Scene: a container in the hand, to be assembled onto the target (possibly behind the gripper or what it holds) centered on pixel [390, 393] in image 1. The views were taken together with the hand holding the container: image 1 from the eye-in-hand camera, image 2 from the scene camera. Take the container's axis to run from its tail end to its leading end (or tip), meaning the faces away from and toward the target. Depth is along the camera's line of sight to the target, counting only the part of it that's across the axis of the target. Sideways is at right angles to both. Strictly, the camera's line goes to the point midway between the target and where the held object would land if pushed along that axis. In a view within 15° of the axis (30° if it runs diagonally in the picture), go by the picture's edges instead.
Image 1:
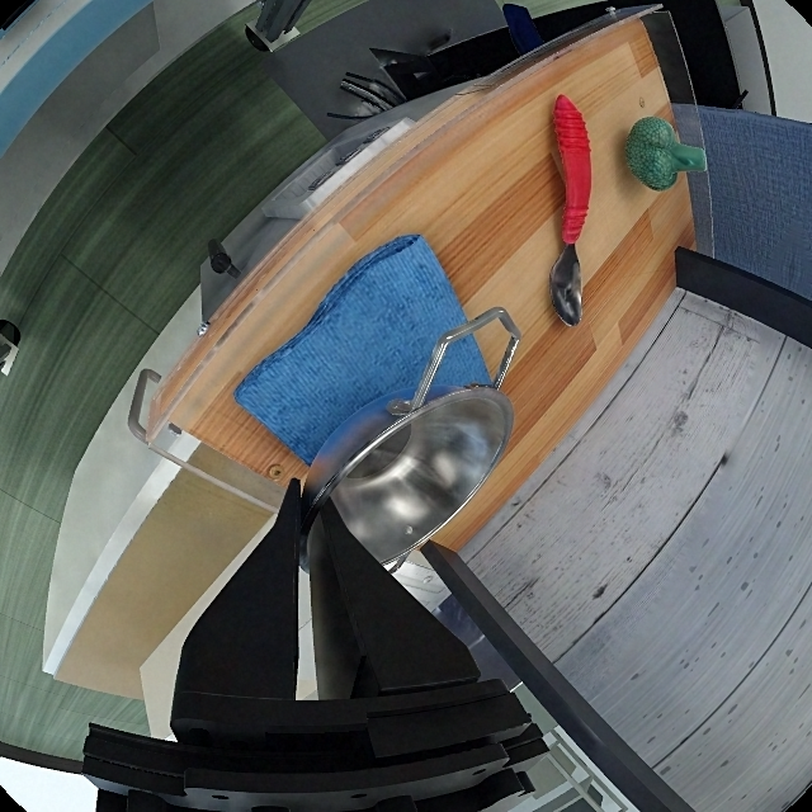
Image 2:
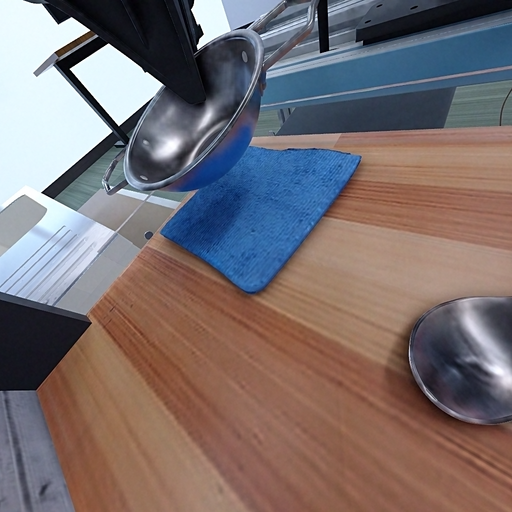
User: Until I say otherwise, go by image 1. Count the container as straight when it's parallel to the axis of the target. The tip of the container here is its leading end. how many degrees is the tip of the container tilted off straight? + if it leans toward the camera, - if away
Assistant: +14.1°

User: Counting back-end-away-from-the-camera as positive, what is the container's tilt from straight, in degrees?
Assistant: 14.1 degrees
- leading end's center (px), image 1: (375, 446)
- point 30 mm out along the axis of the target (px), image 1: (424, 425)
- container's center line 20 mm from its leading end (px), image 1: (403, 481)
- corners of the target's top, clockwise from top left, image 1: (224, 398), (422, 230), (503, 391), (368, 514)
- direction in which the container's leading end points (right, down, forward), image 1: [-0.57, -0.60, 0.56]
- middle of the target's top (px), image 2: (248, 196)
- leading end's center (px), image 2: (216, 151)
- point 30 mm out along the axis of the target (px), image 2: (229, 157)
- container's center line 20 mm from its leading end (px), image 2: (193, 124)
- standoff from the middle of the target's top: 27.1 mm
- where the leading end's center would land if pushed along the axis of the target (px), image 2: (234, 184)
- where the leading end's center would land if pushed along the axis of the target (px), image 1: (349, 414)

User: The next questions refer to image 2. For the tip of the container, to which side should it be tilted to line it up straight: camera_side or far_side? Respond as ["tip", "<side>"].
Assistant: ["tip", "camera_side"]
